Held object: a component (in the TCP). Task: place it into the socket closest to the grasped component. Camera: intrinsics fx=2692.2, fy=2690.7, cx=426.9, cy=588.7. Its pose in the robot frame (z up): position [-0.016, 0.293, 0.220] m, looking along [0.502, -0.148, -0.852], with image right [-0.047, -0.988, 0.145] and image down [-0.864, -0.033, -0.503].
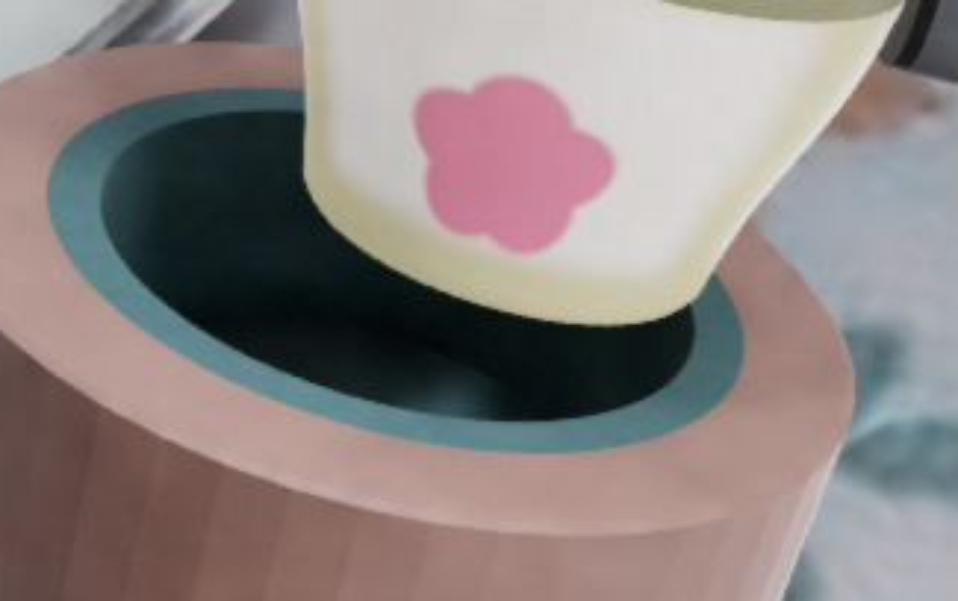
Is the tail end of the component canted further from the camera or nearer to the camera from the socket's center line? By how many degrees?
further, 3°

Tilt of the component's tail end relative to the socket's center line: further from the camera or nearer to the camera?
further

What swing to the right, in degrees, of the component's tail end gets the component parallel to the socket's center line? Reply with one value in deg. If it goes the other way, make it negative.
-1

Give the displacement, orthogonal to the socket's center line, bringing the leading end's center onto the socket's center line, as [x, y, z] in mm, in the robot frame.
[-2.9, 9.7, 2.7]

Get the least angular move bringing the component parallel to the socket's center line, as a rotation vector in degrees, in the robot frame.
[-1, -3, 0]

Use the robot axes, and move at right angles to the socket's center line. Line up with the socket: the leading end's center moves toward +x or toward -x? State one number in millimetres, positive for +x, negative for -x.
-3

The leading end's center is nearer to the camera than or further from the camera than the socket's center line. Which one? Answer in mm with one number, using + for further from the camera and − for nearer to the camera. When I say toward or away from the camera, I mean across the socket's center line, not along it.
6

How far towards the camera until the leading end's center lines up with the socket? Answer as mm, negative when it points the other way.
6

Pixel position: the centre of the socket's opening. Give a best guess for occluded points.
x=402, y=253

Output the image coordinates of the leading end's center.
x=503, y=225

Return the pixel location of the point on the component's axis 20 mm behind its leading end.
x=562, y=33

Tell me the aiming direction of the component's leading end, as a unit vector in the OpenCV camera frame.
[-0.26, 0.82, 0.50]

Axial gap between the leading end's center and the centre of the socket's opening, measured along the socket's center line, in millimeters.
3 mm

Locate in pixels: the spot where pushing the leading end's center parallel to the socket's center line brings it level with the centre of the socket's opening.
x=495, y=251

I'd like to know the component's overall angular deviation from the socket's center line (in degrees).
3°
